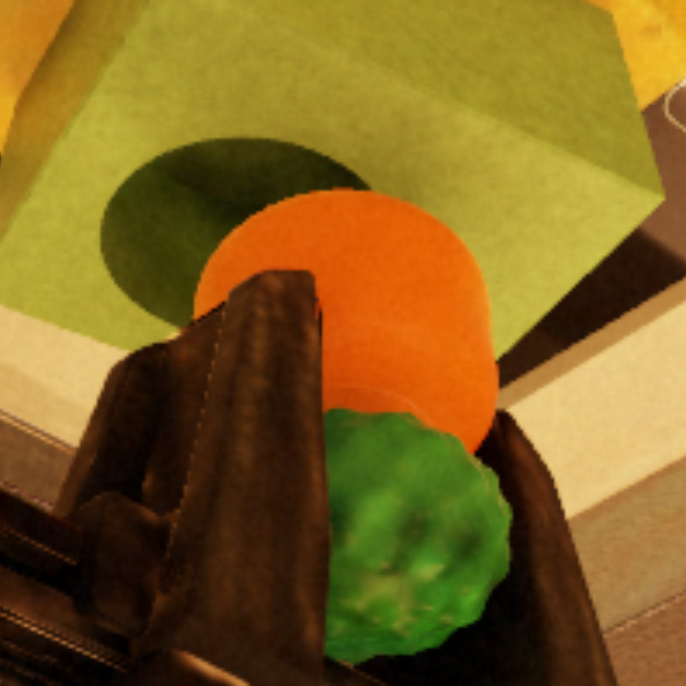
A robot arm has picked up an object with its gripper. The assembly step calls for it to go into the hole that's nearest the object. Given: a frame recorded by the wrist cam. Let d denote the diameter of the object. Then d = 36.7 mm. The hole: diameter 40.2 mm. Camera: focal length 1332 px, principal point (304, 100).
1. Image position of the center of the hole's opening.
(246, 247)
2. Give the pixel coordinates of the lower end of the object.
(340, 280)
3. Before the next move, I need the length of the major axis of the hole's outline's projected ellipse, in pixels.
293
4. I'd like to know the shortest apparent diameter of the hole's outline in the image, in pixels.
203
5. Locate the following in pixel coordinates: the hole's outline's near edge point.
(245, 136)
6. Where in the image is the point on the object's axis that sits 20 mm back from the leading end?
(343, 405)
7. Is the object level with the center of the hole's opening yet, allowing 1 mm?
No
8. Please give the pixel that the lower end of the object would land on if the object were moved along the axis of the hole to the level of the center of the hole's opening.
(339, 218)
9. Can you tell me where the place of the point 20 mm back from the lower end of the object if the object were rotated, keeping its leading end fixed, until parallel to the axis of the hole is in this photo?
(343, 407)
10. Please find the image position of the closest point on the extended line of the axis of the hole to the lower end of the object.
(243, 308)
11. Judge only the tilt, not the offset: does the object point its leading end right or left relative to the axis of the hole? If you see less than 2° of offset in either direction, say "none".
none
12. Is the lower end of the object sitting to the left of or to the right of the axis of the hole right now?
Right
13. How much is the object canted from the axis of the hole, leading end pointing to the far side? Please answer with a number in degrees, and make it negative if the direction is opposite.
+0.9
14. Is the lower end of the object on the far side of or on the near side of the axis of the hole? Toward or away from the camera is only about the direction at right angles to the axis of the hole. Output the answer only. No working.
Near side
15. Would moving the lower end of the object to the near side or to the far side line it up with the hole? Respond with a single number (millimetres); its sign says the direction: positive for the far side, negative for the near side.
+5.9
